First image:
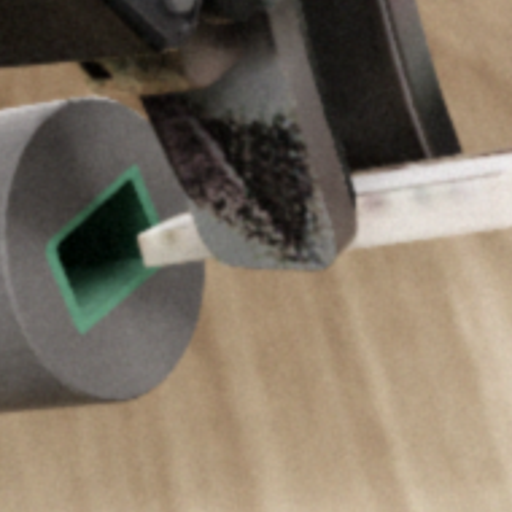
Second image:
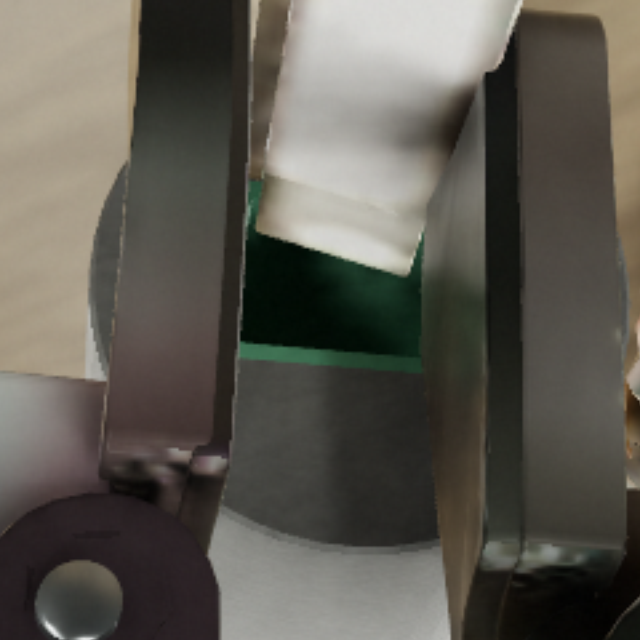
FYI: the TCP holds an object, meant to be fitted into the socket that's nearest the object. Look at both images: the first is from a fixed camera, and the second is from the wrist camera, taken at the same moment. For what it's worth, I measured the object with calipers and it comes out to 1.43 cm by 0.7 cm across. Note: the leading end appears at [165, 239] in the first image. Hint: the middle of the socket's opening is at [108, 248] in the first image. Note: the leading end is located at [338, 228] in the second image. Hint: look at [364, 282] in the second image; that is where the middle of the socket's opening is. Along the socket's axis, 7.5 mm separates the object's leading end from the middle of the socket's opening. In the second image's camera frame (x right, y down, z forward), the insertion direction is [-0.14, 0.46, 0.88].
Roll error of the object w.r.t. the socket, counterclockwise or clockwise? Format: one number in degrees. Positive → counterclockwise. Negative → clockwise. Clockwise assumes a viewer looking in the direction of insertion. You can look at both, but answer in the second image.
-10.7
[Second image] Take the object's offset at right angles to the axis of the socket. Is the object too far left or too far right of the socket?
left
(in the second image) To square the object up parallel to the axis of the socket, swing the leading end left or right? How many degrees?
0.4° left
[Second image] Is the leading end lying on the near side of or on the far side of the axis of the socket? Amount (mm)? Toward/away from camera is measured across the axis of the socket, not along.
0.4 mm to the far side
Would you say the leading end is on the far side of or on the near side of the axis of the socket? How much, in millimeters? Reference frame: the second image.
0.4 mm to the far side
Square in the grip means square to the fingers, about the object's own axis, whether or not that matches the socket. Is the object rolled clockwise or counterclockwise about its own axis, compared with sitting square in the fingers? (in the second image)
clockwise
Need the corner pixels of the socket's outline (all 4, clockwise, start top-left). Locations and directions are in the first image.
[51, 242], [130, 177], [162, 254], [84, 321]
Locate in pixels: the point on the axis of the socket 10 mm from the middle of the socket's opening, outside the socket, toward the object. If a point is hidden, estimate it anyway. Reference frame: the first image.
[166, 241]
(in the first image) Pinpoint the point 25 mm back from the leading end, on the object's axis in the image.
[317, 217]
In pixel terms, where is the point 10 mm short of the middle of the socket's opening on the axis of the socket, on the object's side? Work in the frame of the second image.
[380, 231]
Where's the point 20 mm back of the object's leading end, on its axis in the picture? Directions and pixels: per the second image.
[368, 111]
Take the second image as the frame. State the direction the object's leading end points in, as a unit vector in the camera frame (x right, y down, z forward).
[-0.13, 0.45, 0.88]
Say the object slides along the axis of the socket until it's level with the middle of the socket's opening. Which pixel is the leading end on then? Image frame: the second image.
[328, 266]
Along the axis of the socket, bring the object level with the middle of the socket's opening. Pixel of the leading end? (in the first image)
[122, 245]
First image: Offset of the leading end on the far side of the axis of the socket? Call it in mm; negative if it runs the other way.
2.9
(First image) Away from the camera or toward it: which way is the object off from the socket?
away
